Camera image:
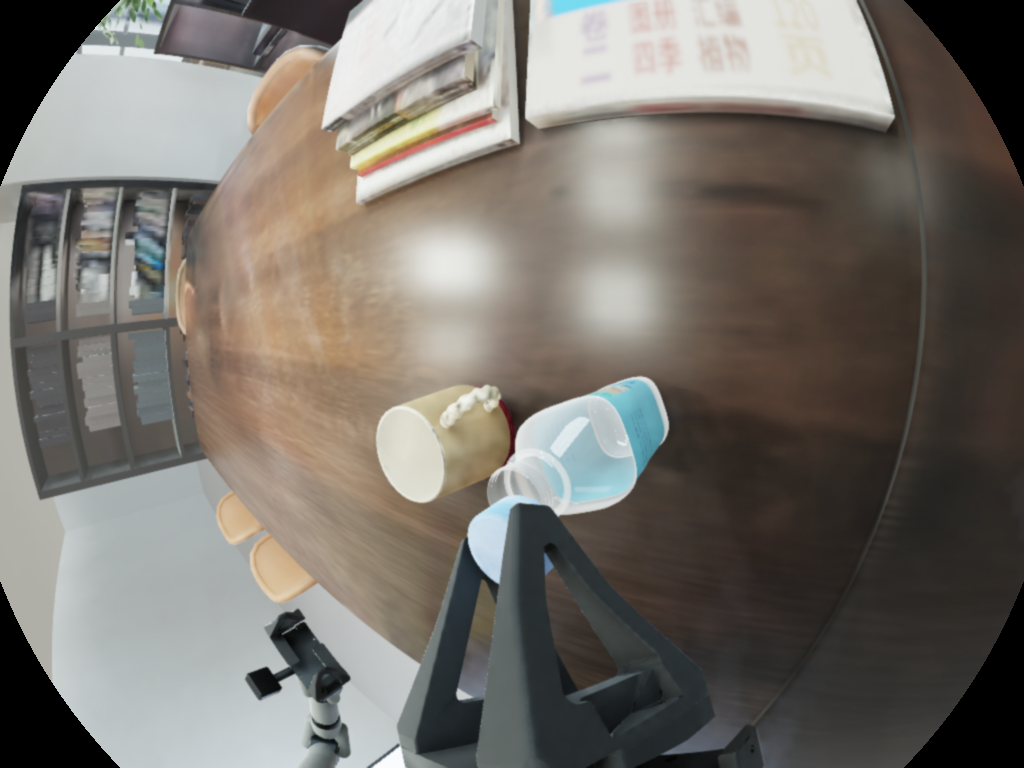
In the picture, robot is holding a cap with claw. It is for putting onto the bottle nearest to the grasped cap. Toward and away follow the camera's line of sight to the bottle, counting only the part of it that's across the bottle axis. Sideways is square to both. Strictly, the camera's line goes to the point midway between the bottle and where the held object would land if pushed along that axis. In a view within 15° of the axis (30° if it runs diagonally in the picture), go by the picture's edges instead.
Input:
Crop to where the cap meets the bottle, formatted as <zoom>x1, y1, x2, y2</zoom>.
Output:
<zoom>440, 430, 620, 610</zoom>
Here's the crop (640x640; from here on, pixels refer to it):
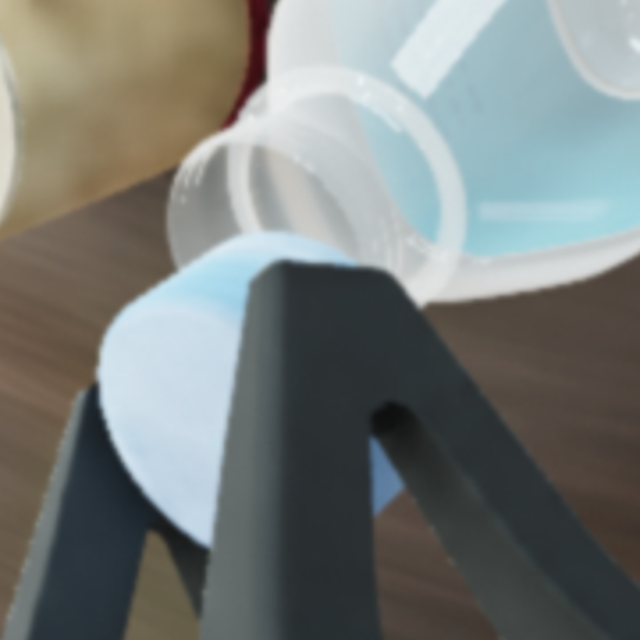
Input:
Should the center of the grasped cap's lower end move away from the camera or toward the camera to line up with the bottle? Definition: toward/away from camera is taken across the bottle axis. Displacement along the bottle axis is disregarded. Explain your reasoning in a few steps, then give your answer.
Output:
Leading end at (310, 366), bottle at (264, 250)
Gap along the axis ≈ 9.2 mm
Pushed straight on, it lands at (356, 327)
Its miss has a component of 24.7 px toward the camera
Scale that way ≈ 7.02 px/mm
Offset = 24.7 / 7.02 = 3.5 mm
Final answer: Away
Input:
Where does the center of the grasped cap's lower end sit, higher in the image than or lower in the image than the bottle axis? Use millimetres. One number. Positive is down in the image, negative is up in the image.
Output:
+12.7
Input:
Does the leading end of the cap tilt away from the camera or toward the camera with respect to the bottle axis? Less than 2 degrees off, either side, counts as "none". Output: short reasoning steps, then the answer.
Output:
If it were straight, the cap would be seen about 44° from end-on
It's seen about 47° from end-on
Its back end leans 47 - 44 = 3° away from the camera, so its leading end points toward the camera
Final answer: Toward
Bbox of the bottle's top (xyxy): [165, 134, 373, 361]
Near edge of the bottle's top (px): (340, 187)
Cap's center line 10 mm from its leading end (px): (251, 414)
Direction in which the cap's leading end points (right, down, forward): [0.59, -0.18, 0.79]
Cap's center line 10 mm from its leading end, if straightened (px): (254, 412)
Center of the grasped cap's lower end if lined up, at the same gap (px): (214, 283)
